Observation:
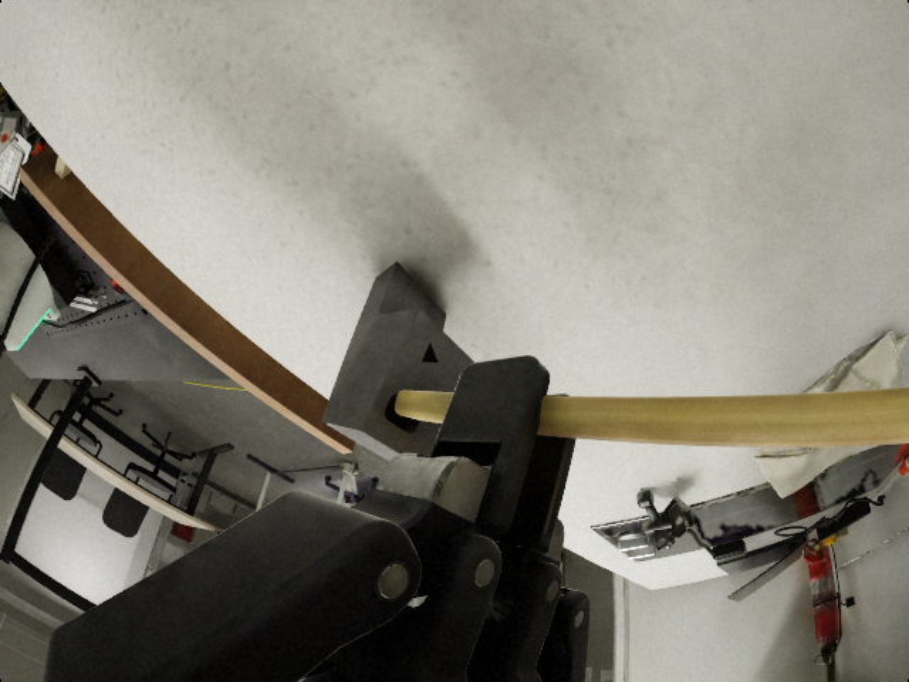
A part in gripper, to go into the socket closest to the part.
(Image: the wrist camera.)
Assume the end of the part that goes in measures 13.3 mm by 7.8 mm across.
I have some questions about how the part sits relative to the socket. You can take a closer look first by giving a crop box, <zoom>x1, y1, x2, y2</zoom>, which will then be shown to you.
<zoom>330, 330, 480, 480</zoom>
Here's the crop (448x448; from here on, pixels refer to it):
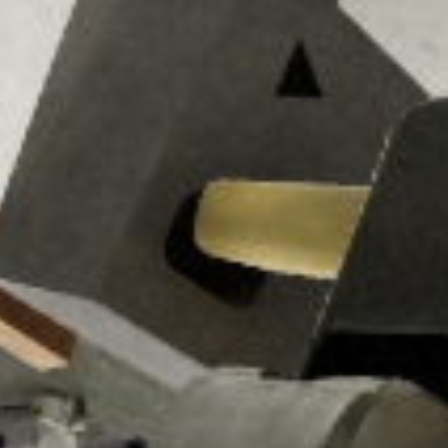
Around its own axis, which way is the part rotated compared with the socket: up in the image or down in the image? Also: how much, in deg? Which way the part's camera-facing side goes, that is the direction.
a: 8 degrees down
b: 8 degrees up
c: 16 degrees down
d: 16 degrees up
c
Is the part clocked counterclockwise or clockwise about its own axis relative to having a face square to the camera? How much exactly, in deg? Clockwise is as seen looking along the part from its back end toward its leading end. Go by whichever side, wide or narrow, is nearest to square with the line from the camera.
Clockwise, 8 degrees
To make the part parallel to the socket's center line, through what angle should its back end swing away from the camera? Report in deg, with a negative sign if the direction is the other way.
4
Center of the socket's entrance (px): [220, 252]
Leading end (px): [234, 224]
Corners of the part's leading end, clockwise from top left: [196, 176], [285, 203], [271, 269], [181, 246]
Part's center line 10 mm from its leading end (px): [296, 230]
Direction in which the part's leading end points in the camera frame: [-0.69, 0.06, 0.72]
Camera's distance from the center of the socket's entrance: 12.4 cm
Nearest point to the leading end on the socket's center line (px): [232, 253]
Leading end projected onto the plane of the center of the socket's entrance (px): [223, 223]
